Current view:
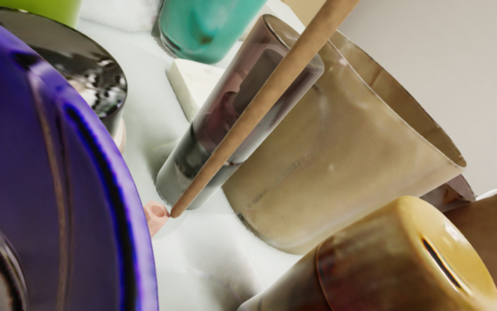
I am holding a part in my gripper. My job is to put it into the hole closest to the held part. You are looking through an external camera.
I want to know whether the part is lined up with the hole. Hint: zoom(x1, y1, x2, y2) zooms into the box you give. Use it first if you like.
zoom(140, 140, 250, 250)
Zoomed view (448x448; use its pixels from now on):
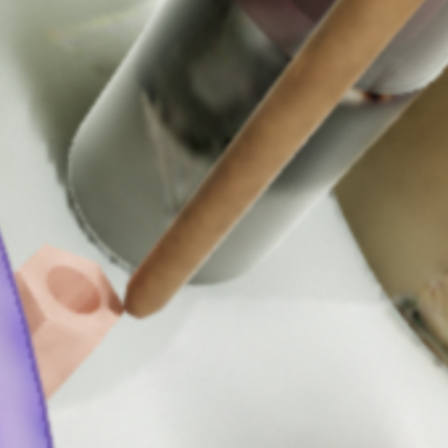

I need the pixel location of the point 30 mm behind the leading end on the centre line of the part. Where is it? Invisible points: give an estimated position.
[331, 61]

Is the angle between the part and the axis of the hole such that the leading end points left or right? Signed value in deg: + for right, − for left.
3

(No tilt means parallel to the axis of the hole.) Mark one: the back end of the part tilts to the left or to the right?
left

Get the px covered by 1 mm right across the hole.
11.9

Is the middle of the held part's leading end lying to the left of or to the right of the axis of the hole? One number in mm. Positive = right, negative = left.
5

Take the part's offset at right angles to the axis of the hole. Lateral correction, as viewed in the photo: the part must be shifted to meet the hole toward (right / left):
Left

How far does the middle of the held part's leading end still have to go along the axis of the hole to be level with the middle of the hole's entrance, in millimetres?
2 mm

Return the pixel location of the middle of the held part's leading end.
[136, 307]

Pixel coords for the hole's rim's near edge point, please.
[59, 304]

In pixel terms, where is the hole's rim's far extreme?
[87, 276]

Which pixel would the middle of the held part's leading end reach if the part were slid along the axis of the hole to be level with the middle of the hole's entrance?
[125, 319]

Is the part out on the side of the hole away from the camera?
Yes

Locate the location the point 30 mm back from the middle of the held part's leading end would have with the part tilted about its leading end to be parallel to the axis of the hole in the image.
[361, 60]

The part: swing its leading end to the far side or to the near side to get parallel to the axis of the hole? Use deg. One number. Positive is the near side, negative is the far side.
8

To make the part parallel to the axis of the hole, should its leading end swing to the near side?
yes
